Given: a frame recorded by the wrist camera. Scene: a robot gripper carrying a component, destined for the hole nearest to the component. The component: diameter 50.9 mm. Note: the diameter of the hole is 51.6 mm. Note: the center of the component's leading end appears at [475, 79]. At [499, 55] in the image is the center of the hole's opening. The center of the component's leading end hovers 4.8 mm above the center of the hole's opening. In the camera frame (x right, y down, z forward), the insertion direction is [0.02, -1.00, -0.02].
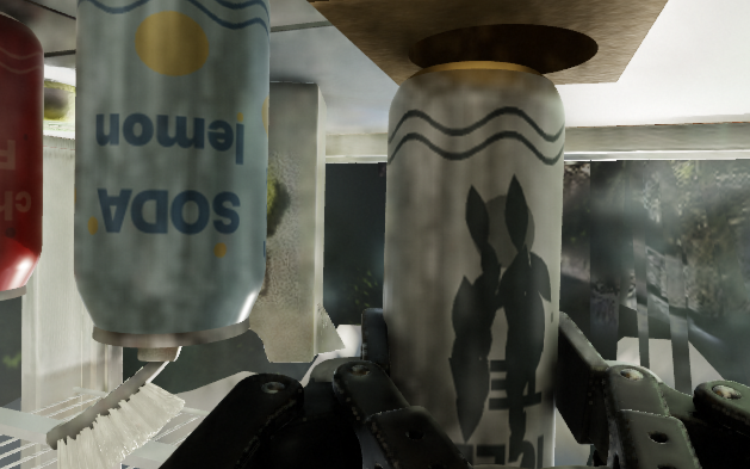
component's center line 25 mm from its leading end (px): [473, 164]
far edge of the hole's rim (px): [497, 78]
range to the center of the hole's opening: 15.9 cm
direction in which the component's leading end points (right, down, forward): [0.03, -1.00, -0.01]
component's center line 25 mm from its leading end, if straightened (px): [473, 164]
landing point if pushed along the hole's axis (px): [476, 62]

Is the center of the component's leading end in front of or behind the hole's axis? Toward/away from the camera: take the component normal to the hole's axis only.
behind
